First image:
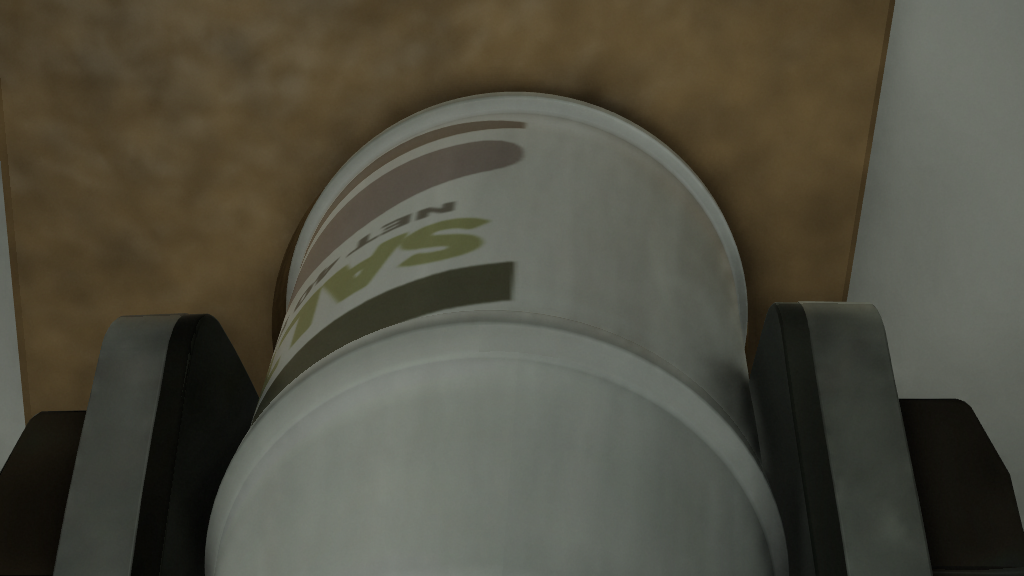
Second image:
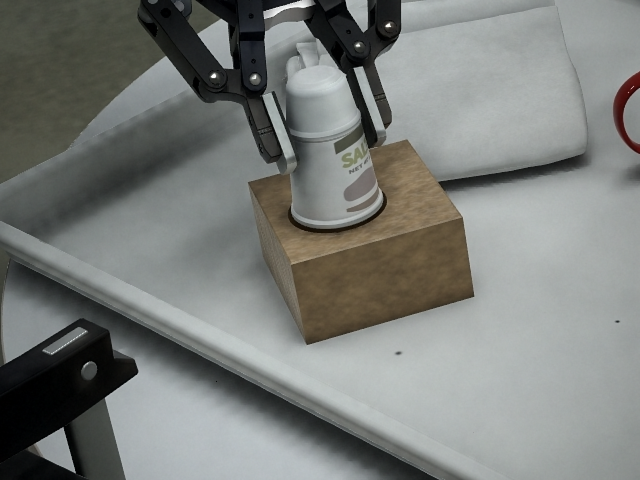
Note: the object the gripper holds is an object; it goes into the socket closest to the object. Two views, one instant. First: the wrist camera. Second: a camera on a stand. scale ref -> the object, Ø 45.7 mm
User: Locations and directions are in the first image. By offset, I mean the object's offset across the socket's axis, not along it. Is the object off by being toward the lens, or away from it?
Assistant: Toward the lens, 4.3 mm.
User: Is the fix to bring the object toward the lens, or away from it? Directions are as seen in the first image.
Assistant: Away from the lens, 4.3 mm.
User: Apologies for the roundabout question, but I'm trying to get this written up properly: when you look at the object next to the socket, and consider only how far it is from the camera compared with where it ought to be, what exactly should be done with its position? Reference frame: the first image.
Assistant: Move it farther from the camera
